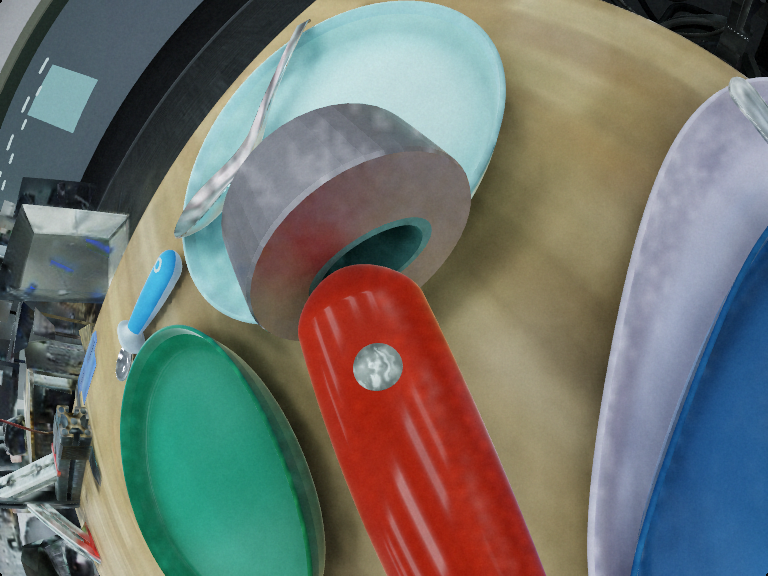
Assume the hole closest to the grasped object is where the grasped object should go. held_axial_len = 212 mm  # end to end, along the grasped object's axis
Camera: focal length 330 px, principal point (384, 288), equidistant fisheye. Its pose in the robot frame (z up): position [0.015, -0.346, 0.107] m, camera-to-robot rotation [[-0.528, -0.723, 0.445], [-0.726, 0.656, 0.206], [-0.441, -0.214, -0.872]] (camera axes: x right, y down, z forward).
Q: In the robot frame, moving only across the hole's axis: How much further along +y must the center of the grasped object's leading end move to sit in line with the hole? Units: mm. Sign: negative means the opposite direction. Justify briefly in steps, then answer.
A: Move right ≈ 4.2 mm, along [0.00, -0.97, -0.26]
Move farther from the camera ≈ 4.0 mm, along [0.00, 0.26, -0.97]
y: 4.2 × -0.97 + 4.0 × 0.26 = -3.0 mm
=> -3.0
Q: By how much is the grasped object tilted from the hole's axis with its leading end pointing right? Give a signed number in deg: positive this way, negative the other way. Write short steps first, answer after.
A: Leading end at (343, 270)
30 mm back along its center line: (425, 477)
If it were straight, that would be at (470, 453)
The difference has a component of 49.3 px left
At about 8.62 px/mm, that's 49.3 / 8.62 = 5.7 mm
Its back end leans asin(5.7 / 30) = 11° that way, so its leading end points right
=> 11
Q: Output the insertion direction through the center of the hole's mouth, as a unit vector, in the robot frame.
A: [1.00, 0.00, 0.00]
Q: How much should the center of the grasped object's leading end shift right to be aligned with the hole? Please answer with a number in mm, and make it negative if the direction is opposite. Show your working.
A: Leading end at (343, 270), hole at (373, 263)
Gap along the axis ≈ 0.4 mm
Pushed straight in, it lands at (342, 268)
Its miss has a component of 27.9 px left
Scale that way ≈ 6.65 px/mm
Offset = 27.9 / 6.65 = 4.2 mm
=> 4.2
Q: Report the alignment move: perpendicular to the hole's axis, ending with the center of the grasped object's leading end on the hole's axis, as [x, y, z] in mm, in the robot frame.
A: [0.0, -3.0, -4.9]
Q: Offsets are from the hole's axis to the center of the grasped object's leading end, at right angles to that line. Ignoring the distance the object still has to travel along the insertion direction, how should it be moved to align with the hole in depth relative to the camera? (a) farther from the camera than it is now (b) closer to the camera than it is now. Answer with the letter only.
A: a
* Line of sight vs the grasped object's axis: 56 degrees
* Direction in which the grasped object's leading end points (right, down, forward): [-0.35, -0.81, 0.47]
